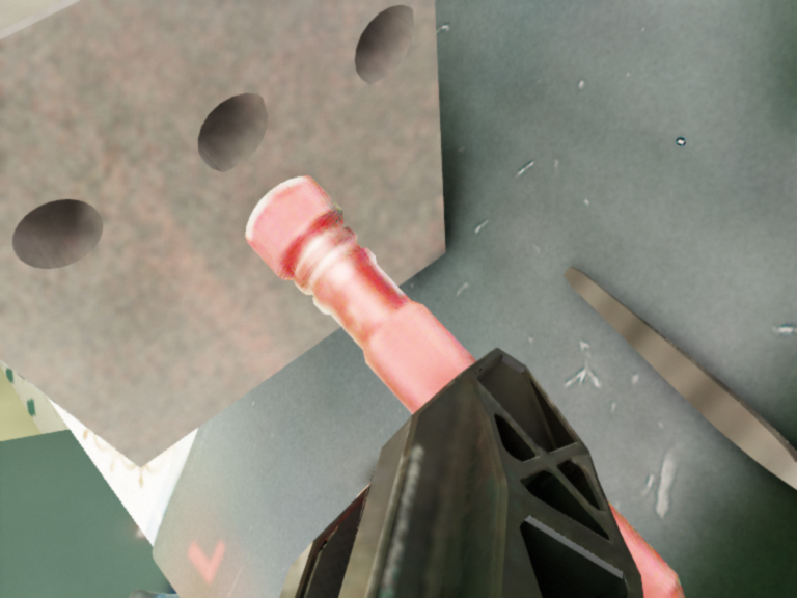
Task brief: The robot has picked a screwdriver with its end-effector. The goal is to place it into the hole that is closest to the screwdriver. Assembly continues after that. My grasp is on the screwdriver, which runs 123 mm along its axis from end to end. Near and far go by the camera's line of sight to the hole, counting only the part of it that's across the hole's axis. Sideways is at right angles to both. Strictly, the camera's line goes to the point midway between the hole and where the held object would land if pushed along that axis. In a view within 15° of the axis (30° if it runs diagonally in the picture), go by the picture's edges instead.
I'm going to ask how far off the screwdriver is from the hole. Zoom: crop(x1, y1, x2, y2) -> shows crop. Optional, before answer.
crop(80, 90, 560, 570)
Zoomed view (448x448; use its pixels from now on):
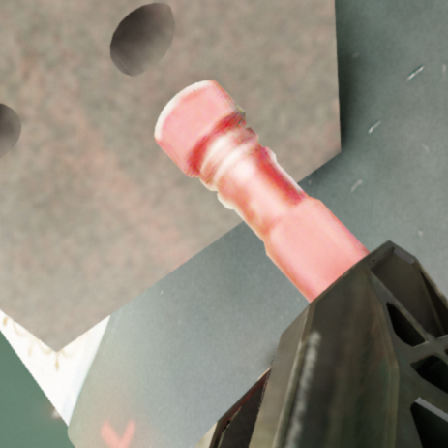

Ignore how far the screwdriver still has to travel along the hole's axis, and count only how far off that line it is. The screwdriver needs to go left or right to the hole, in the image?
Right

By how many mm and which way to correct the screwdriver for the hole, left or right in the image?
4 mm right

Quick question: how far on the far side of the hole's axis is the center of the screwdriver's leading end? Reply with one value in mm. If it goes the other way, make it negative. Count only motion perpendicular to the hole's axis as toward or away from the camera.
-4

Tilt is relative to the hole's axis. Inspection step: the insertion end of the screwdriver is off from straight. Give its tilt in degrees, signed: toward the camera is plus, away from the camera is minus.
11°

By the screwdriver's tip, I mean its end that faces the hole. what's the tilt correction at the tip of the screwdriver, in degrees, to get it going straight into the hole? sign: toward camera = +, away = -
-11°
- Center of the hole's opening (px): (143, 39)
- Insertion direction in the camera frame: [-0.61, -0.65, 0.45]
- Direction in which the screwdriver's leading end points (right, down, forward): [-0.66, -0.70, 0.27]
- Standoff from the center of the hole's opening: 23 mm
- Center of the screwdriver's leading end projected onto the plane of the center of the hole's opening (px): (119, 39)
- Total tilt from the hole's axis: 11°
